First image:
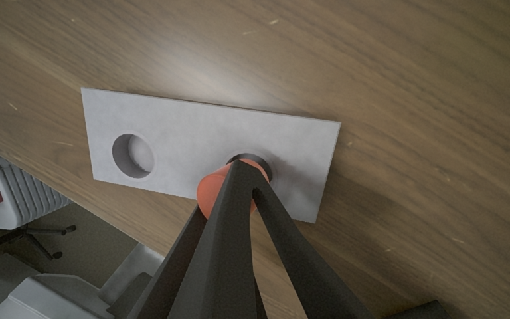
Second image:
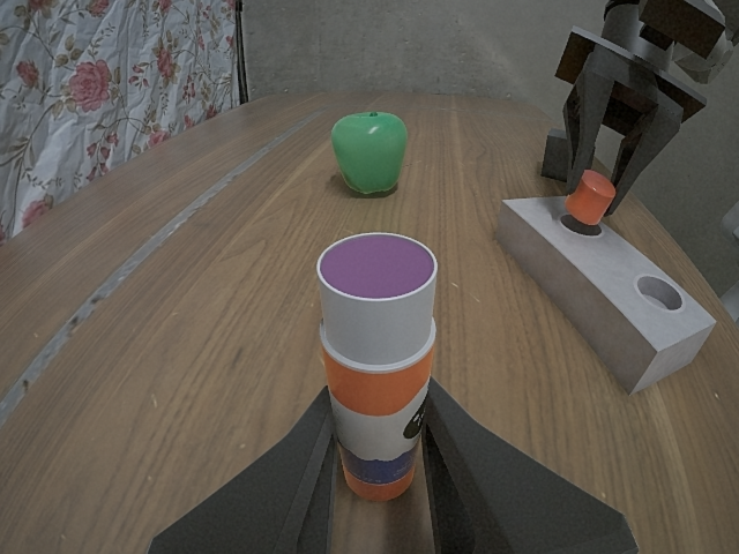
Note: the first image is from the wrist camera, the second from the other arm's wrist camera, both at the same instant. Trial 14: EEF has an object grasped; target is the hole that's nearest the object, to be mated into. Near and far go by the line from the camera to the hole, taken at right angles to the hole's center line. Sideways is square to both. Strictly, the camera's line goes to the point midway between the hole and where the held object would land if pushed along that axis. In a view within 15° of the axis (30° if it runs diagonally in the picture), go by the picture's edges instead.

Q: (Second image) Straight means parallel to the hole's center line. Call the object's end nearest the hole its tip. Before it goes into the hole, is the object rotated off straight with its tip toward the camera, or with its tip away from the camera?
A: It's rotated with its tip away from the camera.

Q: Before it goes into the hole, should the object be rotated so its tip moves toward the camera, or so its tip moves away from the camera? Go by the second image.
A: It should be rotated so its tip moves toward the camera.

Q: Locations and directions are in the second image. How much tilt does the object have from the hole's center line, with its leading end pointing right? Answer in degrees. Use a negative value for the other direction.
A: -14.8

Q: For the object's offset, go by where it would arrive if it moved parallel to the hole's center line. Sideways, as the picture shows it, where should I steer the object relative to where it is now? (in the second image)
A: Further right

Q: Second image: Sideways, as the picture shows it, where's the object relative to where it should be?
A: Too far left
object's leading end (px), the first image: (246, 182)
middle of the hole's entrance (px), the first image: (247, 177)
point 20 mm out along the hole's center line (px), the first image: (239, 191)
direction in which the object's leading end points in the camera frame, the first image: [0.44, -0.26, 0.86]
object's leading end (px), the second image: (582, 210)
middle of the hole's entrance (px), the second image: (581, 224)
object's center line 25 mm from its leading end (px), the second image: (599, 182)
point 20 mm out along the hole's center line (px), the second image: (588, 198)
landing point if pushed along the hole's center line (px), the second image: (578, 223)
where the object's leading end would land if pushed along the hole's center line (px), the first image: (249, 175)
